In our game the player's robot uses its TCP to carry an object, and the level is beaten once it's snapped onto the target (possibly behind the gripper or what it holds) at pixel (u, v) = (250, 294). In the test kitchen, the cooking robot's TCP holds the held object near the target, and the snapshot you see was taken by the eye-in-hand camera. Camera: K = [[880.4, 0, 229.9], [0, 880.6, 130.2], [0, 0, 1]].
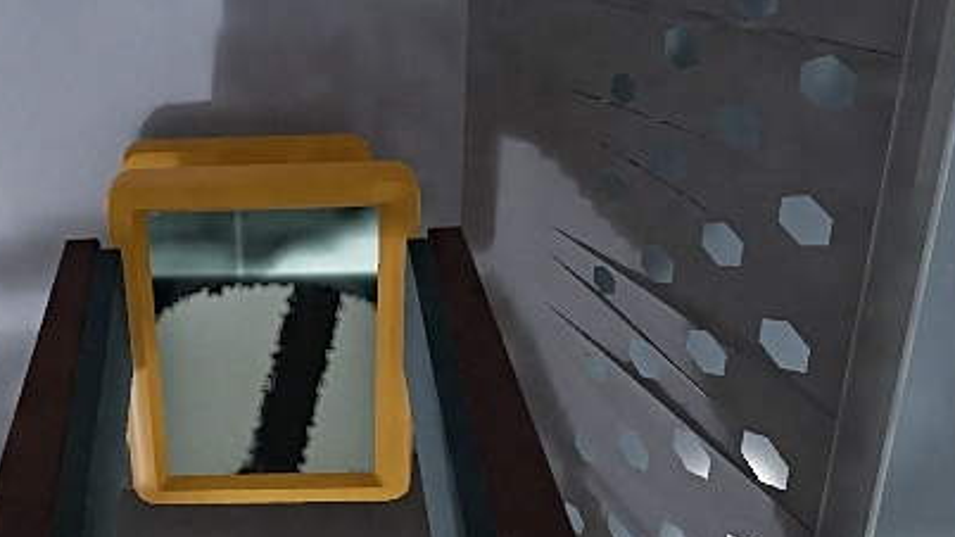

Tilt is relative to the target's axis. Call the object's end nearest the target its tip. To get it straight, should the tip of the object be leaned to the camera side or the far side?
Lean it 4° to the far side.
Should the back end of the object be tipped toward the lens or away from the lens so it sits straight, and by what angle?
Toward the lens, 4°
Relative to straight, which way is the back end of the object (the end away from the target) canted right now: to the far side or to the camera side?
Far side
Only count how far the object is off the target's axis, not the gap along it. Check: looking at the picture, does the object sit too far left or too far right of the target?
Too far right
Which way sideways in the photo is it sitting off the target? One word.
right
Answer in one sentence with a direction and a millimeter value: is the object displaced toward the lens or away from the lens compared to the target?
It is displaced 5.0 mm toward the lens.
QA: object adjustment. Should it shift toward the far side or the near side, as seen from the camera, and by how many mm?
Far side, 5.0 mm
